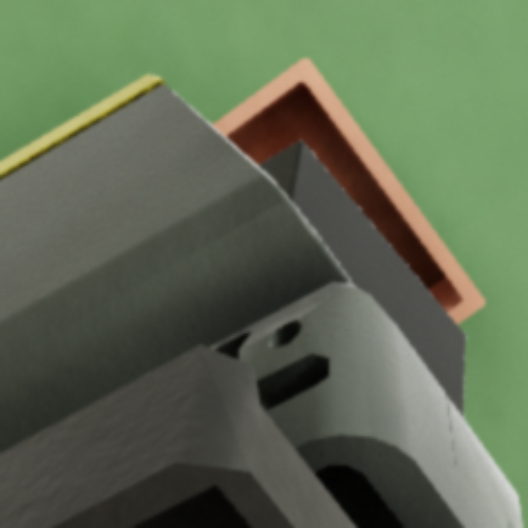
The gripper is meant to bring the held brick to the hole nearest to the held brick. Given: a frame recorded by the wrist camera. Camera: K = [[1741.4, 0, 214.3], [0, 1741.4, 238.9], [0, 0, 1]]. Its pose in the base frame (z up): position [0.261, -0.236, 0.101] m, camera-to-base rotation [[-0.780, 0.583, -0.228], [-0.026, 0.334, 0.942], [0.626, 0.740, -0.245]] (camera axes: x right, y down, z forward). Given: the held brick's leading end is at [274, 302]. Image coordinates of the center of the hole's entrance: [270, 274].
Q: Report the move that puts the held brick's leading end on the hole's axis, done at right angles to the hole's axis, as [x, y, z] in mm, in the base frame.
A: [-0.4, -0.1, 0.1]
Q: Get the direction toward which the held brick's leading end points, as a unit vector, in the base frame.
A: [-0.62, 0.58, -0.53]
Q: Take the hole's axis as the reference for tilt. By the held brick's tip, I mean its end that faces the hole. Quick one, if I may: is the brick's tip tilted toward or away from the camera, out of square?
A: Toward
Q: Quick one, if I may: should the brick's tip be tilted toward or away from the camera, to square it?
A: Away
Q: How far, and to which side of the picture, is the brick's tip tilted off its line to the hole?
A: 14.7° to the right
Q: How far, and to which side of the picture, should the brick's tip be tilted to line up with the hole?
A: 14.7° to the left
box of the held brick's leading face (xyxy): [83, 138, 467, 446]
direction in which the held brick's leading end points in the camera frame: [0.14, -0.56, 0.82]
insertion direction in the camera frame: [-0.04, -0.25, 0.97]
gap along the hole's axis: 11.2 mm
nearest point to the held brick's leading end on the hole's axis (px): [278, 300]
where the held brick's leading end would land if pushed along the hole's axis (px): [267, 275]
